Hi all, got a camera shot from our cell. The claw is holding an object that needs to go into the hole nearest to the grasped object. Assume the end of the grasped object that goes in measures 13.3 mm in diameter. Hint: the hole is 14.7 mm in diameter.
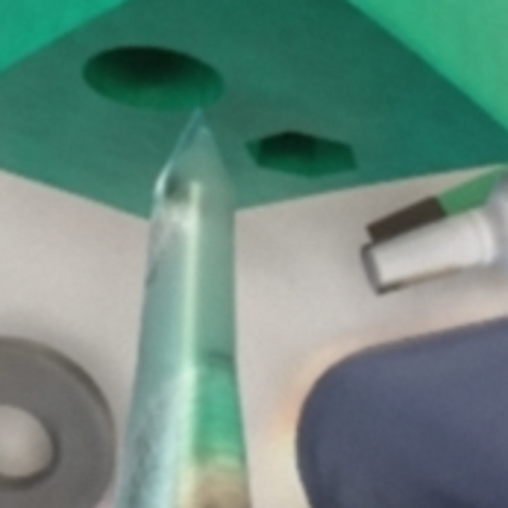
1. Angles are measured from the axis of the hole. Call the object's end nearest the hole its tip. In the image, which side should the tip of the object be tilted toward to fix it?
Right
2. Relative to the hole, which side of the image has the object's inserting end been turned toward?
Left
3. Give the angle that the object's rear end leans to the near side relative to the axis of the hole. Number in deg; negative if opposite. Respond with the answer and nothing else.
-6
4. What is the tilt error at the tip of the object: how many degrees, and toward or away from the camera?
6° toward the camera
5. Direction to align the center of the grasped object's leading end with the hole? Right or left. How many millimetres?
Left, 5.0 mm
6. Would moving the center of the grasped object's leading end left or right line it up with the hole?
Left
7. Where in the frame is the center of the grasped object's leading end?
[198, 105]
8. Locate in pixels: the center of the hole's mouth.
[153, 80]
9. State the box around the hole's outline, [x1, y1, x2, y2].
[82, 46, 224, 110]
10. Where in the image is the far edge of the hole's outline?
[150, 109]
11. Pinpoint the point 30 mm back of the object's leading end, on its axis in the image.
[185, 398]
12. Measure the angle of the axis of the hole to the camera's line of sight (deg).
64°
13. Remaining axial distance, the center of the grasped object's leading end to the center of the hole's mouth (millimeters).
2.5 mm
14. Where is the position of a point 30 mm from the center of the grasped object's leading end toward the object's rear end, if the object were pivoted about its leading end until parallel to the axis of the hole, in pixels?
[161, 395]
